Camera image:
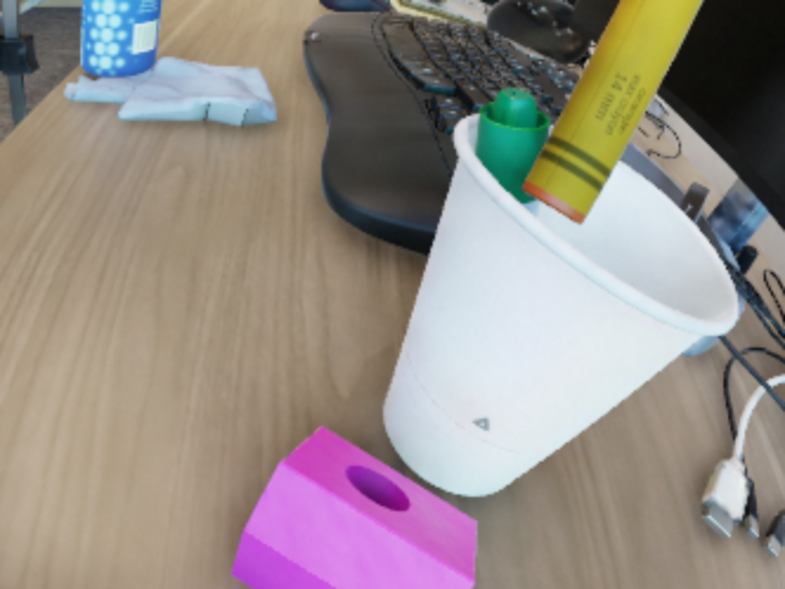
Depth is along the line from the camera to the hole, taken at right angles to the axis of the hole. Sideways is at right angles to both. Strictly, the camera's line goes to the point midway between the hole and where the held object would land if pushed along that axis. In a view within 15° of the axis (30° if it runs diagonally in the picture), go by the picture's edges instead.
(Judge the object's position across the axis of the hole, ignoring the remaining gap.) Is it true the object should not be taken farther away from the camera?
No
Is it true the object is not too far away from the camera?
Yes
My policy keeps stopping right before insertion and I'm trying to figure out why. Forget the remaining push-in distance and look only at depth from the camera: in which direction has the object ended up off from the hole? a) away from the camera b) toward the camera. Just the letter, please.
b
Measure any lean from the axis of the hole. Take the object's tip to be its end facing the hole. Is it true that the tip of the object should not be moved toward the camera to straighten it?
No
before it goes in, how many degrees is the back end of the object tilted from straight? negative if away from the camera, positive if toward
+11.0°
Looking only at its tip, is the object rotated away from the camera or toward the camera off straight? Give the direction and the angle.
Away from the camera, 11.0°
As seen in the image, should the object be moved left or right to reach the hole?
Left
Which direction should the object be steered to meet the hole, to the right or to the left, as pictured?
It should be steered to the left.
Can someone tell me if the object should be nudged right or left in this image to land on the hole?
It should be nudged left.
